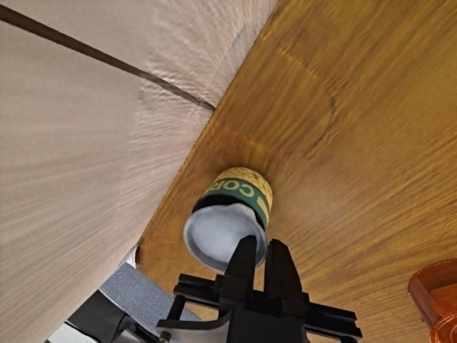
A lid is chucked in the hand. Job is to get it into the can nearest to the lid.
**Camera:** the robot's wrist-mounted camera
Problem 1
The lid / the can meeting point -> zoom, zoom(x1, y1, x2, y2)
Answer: zoom(160, 150, 320, 310)
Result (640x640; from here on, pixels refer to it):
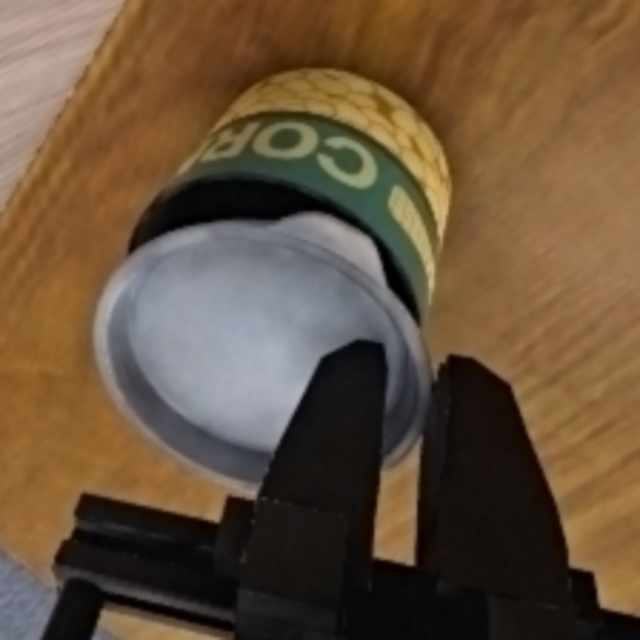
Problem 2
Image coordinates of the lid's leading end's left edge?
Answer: (130,284)
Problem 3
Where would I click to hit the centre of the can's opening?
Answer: (266,307)
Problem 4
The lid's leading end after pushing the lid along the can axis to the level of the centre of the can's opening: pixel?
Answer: (274,321)
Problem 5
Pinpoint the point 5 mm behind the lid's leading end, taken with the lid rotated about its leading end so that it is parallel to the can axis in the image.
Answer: (256,360)
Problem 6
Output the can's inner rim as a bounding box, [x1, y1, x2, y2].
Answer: [132, 179, 415, 421]
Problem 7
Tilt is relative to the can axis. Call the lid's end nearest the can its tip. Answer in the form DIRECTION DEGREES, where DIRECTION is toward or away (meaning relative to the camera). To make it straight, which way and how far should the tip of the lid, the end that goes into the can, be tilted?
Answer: toward 3
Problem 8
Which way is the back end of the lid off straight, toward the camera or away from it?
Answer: Toward the camera, by 3°.
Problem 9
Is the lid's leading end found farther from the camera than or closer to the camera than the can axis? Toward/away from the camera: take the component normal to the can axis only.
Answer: Farther
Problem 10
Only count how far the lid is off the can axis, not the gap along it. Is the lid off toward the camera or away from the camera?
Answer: away from the camera
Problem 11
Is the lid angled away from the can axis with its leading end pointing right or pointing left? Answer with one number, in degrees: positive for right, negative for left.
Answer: -5
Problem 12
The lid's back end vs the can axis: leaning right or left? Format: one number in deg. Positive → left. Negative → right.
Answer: -5
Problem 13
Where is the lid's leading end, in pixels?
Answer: (264,342)
